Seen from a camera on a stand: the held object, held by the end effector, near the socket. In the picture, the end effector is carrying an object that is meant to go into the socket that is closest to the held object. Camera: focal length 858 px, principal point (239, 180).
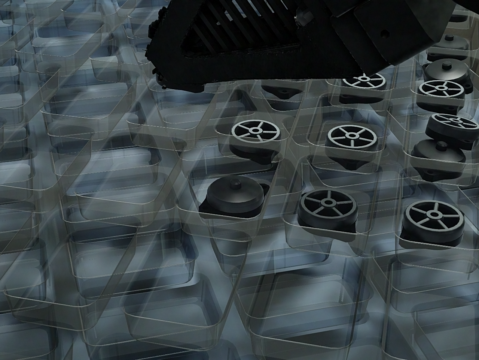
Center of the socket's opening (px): (174, 100)
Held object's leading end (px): (182, 78)
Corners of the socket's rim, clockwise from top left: (157, 74), (221, 81), (194, 130), (122, 121)
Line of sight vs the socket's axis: 64°
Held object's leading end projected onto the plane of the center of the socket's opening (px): (183, 111)
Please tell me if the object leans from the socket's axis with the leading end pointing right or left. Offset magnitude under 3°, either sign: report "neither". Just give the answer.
neither
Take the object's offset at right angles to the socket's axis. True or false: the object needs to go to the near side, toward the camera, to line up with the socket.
False
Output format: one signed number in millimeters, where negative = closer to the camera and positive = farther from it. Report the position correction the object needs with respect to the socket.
9.7
